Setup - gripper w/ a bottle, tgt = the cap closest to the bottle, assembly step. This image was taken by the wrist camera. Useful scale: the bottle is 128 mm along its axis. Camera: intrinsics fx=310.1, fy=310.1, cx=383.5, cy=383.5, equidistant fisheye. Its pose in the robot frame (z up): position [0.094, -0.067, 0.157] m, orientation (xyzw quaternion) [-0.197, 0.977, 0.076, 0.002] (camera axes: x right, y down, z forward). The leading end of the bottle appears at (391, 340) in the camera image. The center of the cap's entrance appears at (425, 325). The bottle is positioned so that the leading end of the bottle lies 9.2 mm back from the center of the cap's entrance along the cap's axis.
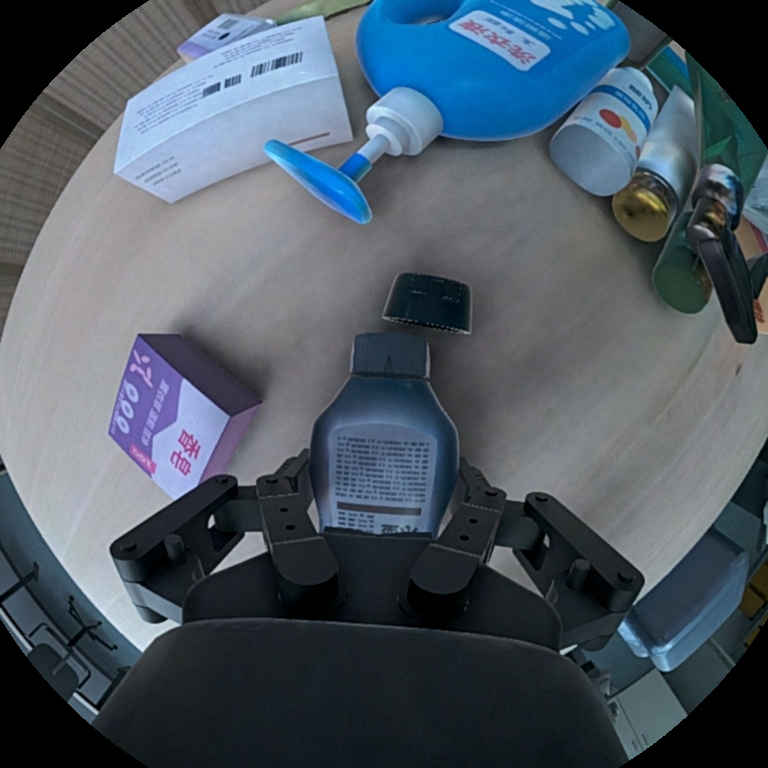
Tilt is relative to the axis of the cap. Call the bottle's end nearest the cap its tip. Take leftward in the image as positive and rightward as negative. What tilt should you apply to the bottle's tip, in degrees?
-6.6°

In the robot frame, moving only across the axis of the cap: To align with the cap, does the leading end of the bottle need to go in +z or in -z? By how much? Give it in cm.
Can't tell exactly from this view: probably between 0.10 cm -z and 1.80 cm +z. I'd look again from closer, or from another side.

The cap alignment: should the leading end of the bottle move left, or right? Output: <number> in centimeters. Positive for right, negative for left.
1.40

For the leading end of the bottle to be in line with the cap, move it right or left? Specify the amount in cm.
right, 1.40 cm

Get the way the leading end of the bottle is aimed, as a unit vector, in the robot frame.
[0.32, -0.93, -0.20]

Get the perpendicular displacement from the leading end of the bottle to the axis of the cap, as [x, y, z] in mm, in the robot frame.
[-13.6, -3.1, 2.3]

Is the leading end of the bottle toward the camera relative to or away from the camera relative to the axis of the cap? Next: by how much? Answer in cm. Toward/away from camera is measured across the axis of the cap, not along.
Hard to tell from this view: probably between 0.30 cm toward and 2.40 cm away. I'd look again from closer, or from another side.

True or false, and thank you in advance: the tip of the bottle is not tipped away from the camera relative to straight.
False

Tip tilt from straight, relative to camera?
11.8° away from the camera.

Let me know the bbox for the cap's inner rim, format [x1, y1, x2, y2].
[387, 318, 464, 332]

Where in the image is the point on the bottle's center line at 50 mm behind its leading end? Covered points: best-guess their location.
(384, 451)

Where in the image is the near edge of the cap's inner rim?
(428, 323)

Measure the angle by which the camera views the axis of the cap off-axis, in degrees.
87.4°

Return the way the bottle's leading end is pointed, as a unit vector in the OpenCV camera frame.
[0.06, -1.00, 0.05]

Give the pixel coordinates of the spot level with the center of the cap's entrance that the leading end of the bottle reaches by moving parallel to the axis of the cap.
(394, 320)

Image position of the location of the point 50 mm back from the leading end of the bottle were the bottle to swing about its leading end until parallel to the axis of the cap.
(373, 444)
